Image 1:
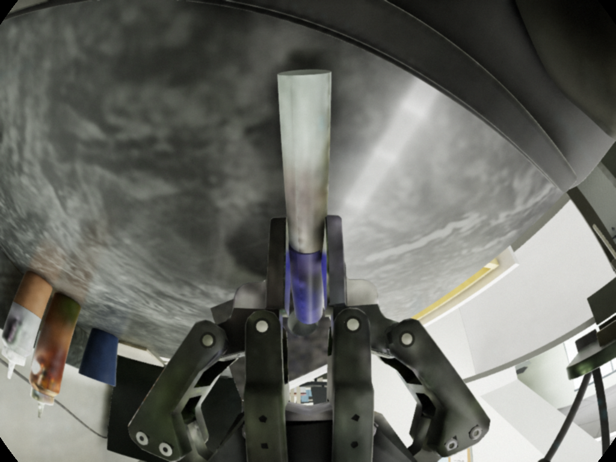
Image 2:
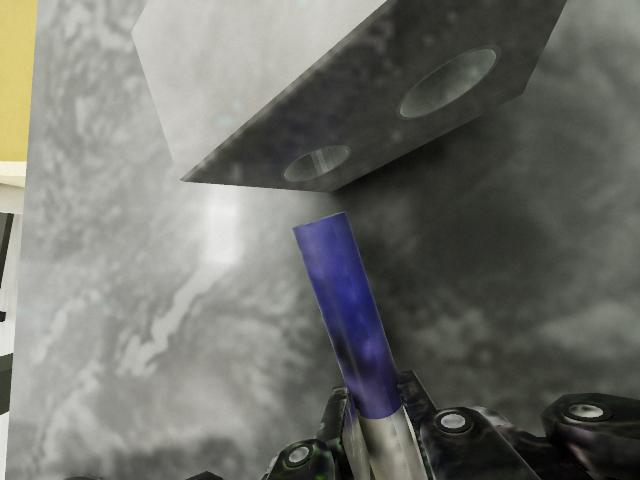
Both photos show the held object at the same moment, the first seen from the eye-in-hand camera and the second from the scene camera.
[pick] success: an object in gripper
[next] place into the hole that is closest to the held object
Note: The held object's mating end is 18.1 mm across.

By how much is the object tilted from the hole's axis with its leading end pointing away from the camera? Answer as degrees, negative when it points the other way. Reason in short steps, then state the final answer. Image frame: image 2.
Leading end at [318, 218]
50 mm back along its center line: [369, 362]
If it were straight, that would be at [374, 373]
The difference has a component of 11.0 px further from the camera
At about 1.52 px/mm, that's 11.0 / 1.52 = 7.2 mm
Its rear end leans asin(7.2 / 50) = 8° that way, so its leading end points nearer to the camera
=> -8
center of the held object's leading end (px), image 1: [308, 312]
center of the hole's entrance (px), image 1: [302, 321]
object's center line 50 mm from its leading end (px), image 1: [304, 260]
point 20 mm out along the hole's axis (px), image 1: [300, 310]
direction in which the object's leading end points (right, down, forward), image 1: [0.04, 0.75, 0.66]
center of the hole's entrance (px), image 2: [316, 165]
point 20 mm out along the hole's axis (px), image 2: [338, 225]
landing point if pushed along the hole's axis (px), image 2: [301, 172]
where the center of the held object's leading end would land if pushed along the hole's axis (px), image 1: [310, 320]
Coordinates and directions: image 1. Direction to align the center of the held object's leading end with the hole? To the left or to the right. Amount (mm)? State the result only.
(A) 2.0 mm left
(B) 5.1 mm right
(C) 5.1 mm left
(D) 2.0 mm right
C
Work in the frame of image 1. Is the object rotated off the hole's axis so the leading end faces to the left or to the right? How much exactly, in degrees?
left, 3°
